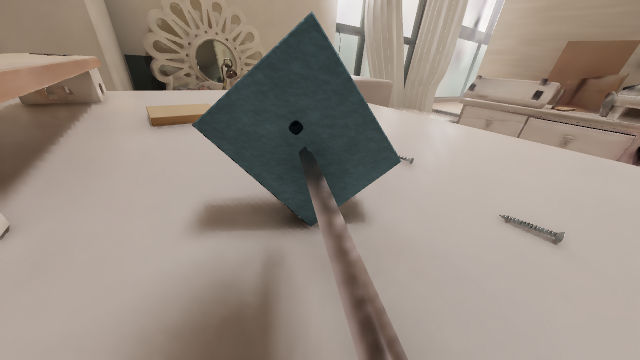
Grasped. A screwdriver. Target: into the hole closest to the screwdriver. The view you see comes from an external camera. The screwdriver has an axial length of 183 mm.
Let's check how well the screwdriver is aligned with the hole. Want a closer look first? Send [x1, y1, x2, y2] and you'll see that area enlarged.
[260, 80, 360, 180]
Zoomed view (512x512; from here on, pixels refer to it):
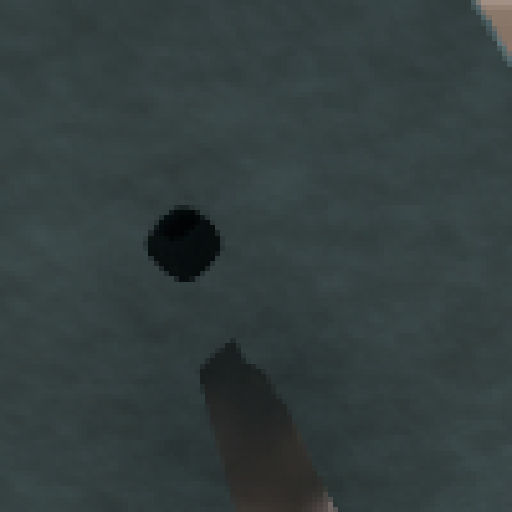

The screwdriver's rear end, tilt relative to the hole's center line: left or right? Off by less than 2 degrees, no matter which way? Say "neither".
neither
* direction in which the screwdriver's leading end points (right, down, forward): [-0.19, -0.47, 0.86]

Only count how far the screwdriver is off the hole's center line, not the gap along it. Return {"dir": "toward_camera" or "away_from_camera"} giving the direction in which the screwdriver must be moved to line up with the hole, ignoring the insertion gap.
{"dir": "toward_camera"}

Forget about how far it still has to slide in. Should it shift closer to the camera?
Yes
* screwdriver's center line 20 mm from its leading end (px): (269, 471)
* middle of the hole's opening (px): (184, 245)
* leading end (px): (224, 352)

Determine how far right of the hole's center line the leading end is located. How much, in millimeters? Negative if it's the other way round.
0.5
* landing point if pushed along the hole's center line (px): (207, 298)
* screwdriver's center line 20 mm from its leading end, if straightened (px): (264, 477)
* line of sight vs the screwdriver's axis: 21 degrees
